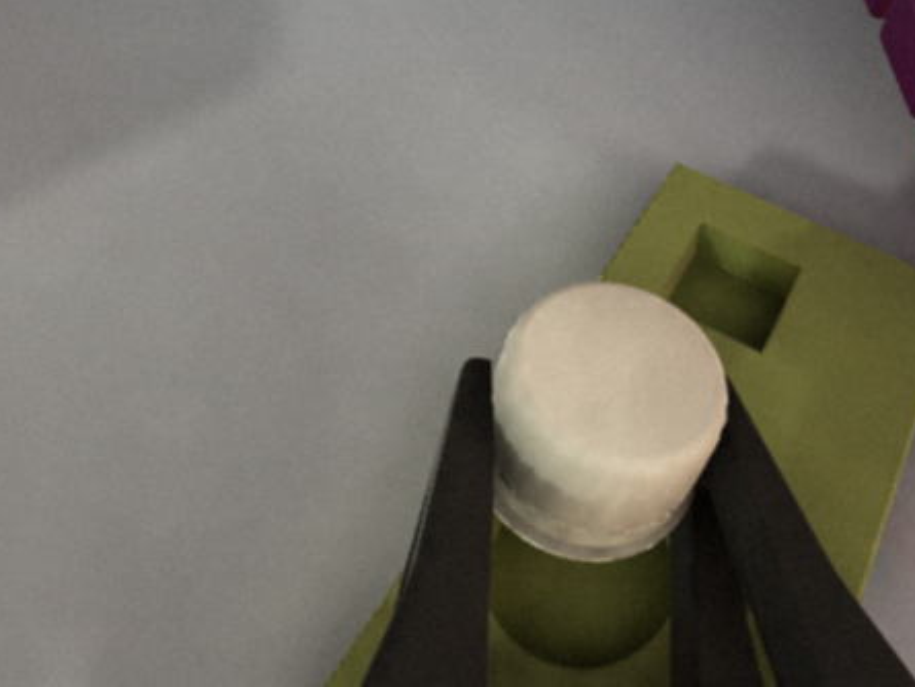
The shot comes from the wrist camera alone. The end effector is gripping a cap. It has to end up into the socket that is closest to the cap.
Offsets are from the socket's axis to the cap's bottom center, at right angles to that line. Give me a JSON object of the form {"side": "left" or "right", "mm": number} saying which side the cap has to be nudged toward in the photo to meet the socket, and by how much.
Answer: {"side": "right", "mm": 1.8}
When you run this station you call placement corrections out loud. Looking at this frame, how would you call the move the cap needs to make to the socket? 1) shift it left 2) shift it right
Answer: 2
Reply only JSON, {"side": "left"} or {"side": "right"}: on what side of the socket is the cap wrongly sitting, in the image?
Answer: {"side": "left"}
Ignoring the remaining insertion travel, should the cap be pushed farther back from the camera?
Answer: No.
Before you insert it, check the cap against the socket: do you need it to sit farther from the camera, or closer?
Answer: Closer
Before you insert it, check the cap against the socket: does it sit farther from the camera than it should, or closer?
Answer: Farther
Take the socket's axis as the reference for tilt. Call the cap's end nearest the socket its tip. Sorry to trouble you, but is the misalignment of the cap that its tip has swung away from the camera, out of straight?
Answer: No
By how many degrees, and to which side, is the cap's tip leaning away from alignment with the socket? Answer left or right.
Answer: 10 degrees, left
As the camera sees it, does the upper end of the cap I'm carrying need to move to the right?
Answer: No
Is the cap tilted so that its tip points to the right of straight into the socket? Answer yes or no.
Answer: no
